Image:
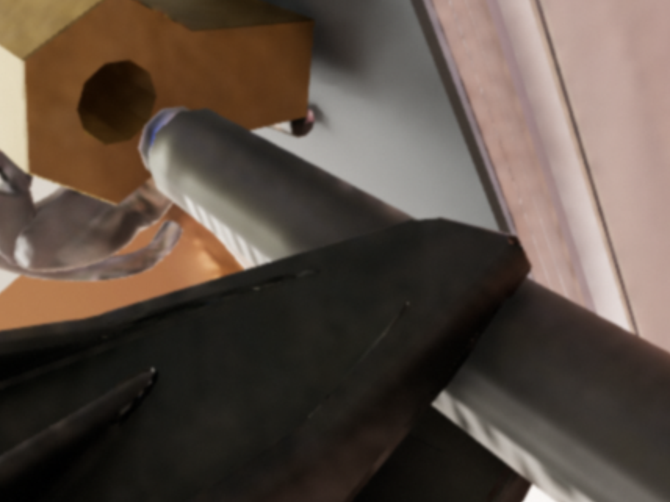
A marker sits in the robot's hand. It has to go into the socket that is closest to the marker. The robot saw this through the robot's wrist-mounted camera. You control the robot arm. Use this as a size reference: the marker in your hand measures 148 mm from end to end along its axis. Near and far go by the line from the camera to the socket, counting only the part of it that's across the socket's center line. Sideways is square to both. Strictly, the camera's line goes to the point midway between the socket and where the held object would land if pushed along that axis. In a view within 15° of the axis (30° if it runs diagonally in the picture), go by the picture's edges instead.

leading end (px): (170, 140)
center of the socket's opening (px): (117, 102)
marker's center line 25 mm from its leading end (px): (241, 186)
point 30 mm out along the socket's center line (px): (203, 156)
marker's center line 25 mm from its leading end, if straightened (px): (258, 196)
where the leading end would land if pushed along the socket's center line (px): (104, 98)

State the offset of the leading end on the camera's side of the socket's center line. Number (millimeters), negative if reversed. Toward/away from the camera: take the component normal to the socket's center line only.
+2.9

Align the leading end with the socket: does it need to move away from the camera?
yes

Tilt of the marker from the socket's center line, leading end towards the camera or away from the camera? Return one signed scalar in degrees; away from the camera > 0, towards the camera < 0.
+9

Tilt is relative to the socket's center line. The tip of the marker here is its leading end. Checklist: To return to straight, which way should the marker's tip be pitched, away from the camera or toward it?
The tip should be pitched 9° toward the camera.
